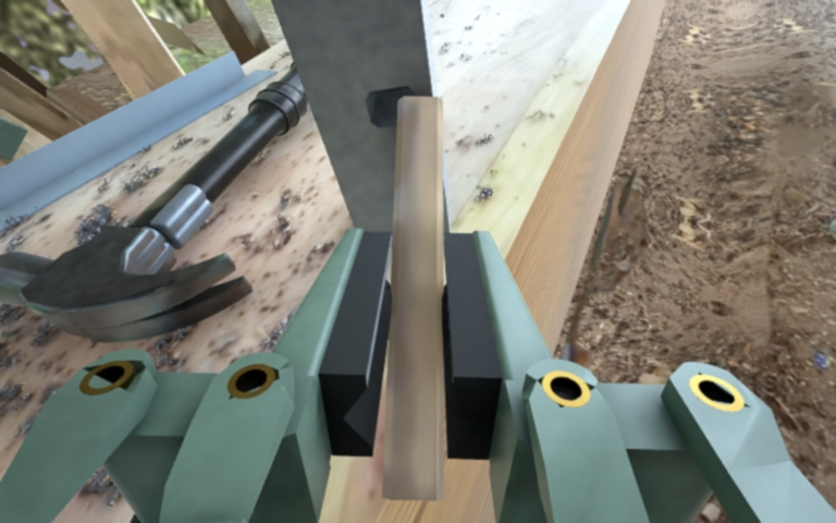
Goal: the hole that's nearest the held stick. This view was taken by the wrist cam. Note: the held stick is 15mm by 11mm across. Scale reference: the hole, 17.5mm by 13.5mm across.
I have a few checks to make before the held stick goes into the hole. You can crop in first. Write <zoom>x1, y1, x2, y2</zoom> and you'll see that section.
<zoom>270, 30, 530, 290</zoom>
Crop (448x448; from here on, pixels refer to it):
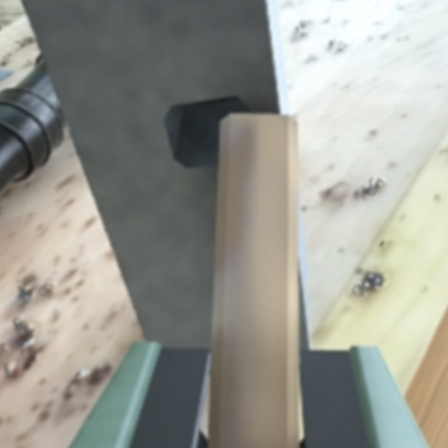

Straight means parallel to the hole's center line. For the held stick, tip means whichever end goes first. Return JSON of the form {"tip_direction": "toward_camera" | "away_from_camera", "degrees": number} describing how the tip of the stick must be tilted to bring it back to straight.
{"tip_direction": "away_from_camera", "degrees": 24}

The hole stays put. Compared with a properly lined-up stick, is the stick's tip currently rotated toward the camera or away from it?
The tip is rotated 24° toward the camera.

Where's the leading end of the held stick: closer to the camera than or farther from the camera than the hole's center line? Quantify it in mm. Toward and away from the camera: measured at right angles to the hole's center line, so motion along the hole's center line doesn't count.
Closer, 3 mm

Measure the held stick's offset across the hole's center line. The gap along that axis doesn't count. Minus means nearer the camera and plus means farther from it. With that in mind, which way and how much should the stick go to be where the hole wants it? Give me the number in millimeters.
+3 mm

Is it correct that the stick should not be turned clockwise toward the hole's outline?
Yes

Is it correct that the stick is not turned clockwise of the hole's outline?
No

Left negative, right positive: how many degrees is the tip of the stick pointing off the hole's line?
-2°
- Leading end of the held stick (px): (259, 133)
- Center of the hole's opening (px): (210, 133)
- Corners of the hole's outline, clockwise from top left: (160, 107), (247, 94), (258, 159), (176, 170)
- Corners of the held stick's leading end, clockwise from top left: (219, 113), (298, 114), (295, 152), (222, 151)
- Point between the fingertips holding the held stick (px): (253, 414)
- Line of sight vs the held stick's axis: 51°
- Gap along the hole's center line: 3 mm
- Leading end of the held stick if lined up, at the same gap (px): (209, 141)
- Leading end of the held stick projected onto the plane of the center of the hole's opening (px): (259, 126)
